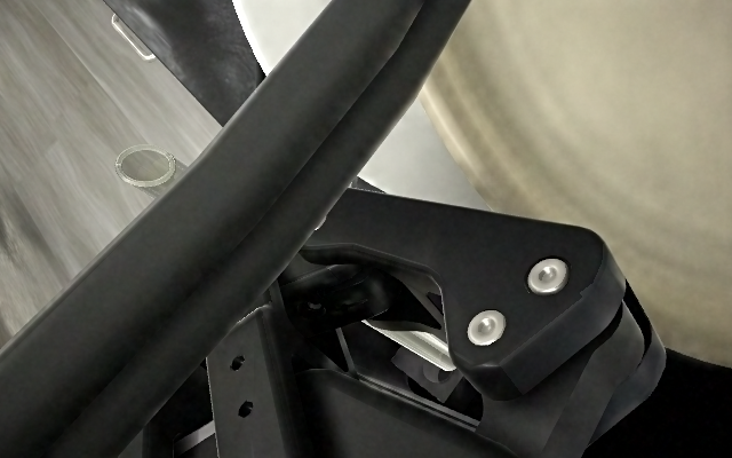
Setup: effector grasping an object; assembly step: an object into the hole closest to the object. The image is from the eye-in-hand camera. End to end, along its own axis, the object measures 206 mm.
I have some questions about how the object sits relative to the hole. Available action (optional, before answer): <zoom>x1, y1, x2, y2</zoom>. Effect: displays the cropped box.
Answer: <zoom>400, 300, 520, 420</zoom>
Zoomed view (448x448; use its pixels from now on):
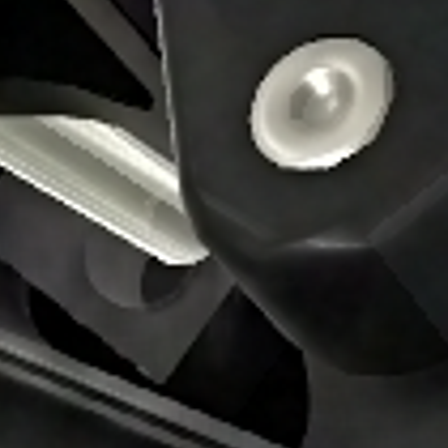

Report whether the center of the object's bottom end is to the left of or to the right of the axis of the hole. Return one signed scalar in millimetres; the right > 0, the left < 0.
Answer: 8.0

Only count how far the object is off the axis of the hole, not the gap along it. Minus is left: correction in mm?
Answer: -8.0 mm

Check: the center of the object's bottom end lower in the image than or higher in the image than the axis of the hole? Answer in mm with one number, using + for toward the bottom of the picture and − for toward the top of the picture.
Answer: -1.0

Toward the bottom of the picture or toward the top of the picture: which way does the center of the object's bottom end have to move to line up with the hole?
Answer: down

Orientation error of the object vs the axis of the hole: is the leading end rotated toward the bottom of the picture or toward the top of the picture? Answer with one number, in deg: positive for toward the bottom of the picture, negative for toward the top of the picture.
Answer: -1
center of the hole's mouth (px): x=140, y=250
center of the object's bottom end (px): x=183, y=222
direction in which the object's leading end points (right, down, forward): [0.41, 0.35, 0.84]
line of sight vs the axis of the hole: 23°
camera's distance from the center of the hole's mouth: 34.2 cm
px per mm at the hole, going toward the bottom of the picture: 8.2
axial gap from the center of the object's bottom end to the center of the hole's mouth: 7.6 mm
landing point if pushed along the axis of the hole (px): x=203, y=236
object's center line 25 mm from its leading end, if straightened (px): x=110, y=173
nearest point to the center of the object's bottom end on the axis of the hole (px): x=119, y=237
